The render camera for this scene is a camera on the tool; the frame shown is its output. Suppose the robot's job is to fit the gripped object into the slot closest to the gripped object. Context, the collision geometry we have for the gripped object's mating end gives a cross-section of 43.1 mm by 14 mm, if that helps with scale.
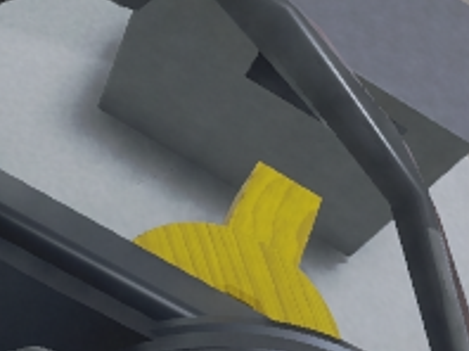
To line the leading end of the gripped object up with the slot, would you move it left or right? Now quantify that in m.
right, 0.0004 m
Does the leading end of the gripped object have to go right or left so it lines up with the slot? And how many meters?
right, 0.0004 m
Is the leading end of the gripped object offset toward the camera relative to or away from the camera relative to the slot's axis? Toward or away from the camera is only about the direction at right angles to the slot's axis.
away
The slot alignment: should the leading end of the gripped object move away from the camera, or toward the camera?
toward
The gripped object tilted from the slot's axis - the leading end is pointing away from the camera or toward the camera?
away
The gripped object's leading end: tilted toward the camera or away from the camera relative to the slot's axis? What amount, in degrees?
away, 15°
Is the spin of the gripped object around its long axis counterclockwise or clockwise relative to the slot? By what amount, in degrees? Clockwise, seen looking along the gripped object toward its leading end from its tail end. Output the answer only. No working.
0°
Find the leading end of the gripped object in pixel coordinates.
(278, 197)
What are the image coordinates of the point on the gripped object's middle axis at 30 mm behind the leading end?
(244, 278)
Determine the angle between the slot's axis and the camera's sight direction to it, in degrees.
47°
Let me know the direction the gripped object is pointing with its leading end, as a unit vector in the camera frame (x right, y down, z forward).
[0.25, -0.57, 0.78]
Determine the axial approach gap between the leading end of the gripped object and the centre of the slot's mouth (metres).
0.0335 m
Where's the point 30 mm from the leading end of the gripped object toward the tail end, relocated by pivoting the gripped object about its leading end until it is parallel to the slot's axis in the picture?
(231, 295)
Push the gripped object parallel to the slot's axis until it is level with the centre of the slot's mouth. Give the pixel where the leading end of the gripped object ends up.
(321, 107)
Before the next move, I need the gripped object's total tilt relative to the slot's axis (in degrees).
15°
